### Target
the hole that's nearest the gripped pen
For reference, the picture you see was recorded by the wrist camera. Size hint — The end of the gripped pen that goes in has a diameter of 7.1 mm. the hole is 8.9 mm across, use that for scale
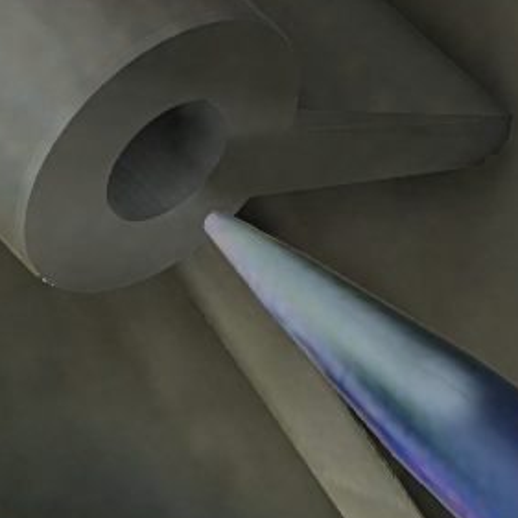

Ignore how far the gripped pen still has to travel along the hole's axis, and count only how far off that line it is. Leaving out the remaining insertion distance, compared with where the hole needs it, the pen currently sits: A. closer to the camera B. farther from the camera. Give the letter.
A
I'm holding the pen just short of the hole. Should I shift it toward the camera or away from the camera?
I should shift it away from the camera.
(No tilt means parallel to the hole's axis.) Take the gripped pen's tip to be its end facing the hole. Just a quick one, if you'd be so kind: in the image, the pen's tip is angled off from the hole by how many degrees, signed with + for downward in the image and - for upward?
+4°
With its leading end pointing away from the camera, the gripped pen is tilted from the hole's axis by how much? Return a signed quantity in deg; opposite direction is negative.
-1
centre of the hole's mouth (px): x=168, y=161
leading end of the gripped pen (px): x=211, y=218
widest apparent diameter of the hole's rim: 151 px
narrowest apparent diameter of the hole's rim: 82 px
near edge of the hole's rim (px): x=138, y=131
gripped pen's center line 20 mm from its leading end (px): x=474, y=440
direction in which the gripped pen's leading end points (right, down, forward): [-0.75, -0.62, 0.22]
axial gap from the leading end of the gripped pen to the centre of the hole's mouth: 6 mm
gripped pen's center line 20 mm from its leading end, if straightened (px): x=455, y=457
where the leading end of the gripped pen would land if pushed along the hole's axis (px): x=138, y=147
